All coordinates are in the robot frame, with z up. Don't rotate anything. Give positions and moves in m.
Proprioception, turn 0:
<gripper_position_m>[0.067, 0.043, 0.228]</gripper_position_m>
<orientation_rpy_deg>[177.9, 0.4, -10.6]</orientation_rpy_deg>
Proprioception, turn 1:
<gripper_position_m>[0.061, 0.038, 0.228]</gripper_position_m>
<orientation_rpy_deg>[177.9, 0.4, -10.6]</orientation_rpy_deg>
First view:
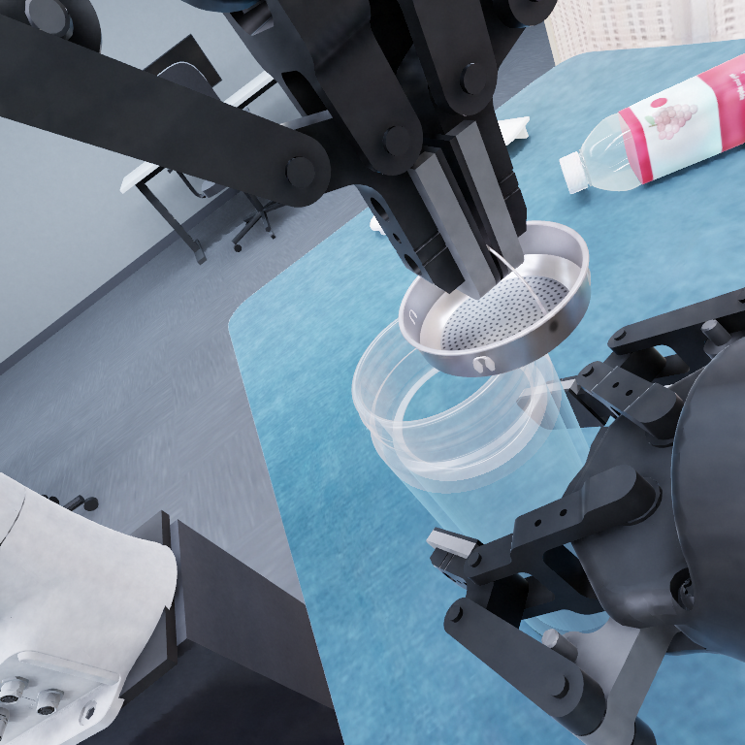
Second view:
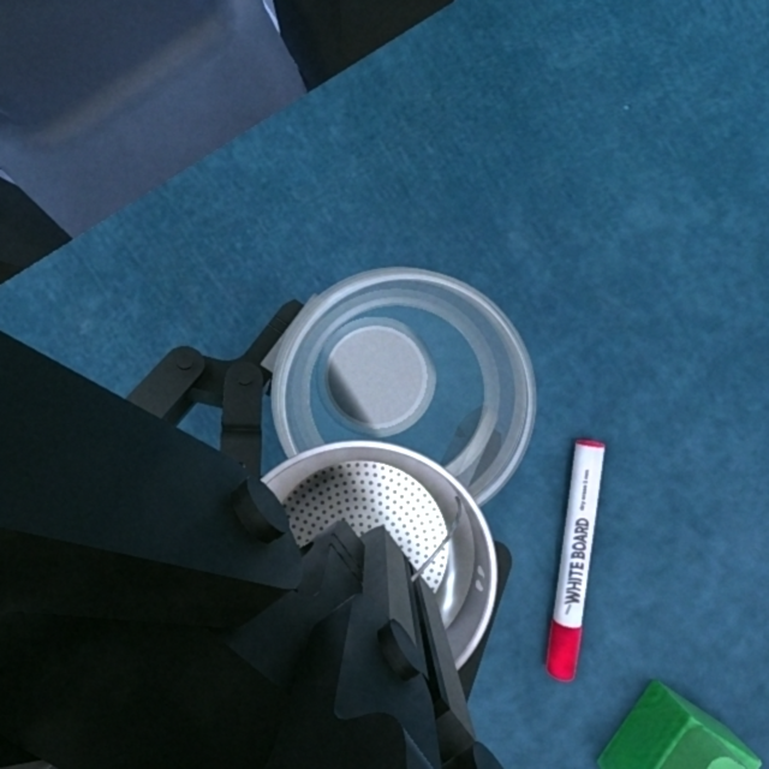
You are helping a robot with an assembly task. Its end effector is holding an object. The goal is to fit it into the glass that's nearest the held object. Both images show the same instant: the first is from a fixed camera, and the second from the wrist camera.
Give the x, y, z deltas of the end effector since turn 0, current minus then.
[-0.006, -0.005, 0.000]
